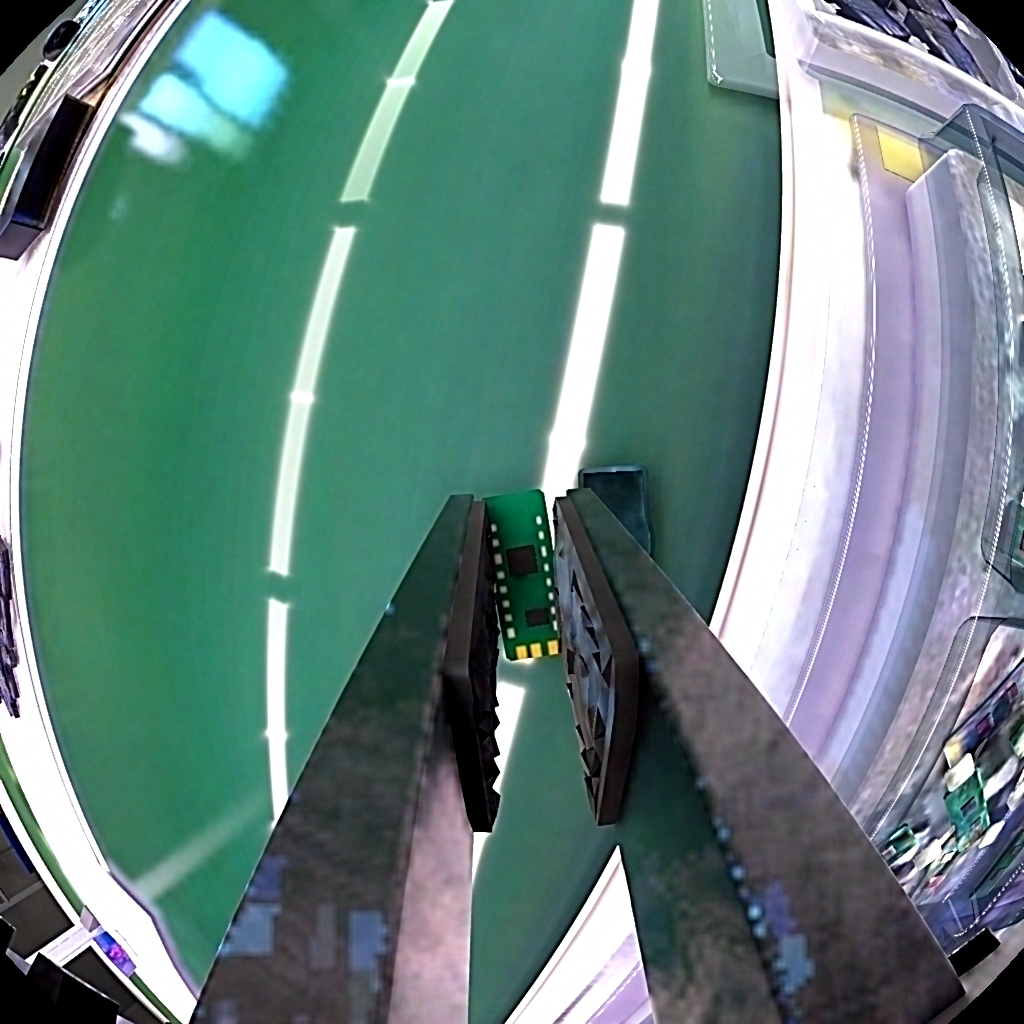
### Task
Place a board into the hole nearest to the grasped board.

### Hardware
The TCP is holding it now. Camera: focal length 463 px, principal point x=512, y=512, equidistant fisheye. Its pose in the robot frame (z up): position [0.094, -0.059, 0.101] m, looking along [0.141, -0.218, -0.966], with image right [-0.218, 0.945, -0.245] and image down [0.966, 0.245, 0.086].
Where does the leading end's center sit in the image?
x=524, y=576

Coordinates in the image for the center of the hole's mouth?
x=616, y=543

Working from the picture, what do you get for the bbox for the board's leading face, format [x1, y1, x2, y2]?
[478, 488, 568, 659]

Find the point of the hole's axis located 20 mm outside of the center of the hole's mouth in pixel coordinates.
x=613, y=561

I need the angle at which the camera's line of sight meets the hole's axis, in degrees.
9°

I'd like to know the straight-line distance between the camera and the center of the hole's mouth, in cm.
10.0 cm

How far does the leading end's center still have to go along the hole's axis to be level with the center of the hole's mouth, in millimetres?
Unclear from nearly end-on: roughly 15 to 26 mm. A look from the side would help.

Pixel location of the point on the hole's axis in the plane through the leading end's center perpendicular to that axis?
x=612, y=566

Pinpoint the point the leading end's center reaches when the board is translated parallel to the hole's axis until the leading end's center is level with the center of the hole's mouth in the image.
x=548, y=552

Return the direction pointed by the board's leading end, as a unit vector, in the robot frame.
[0.11, -0.23, -0.97]

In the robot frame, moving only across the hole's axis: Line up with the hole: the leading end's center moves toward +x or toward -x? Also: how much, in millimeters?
-x, 6 mm

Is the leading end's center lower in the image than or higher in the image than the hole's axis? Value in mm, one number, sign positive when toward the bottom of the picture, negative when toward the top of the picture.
2

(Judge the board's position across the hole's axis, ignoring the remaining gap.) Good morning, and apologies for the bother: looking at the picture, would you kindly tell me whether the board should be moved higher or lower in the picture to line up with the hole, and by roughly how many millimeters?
Higher, by 2 mm

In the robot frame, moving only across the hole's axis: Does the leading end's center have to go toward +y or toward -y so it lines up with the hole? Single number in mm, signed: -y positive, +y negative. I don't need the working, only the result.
-14

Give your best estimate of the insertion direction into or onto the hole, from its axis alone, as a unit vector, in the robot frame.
[0.00, 0.00, -1.00]

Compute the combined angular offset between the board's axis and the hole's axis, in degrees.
15°
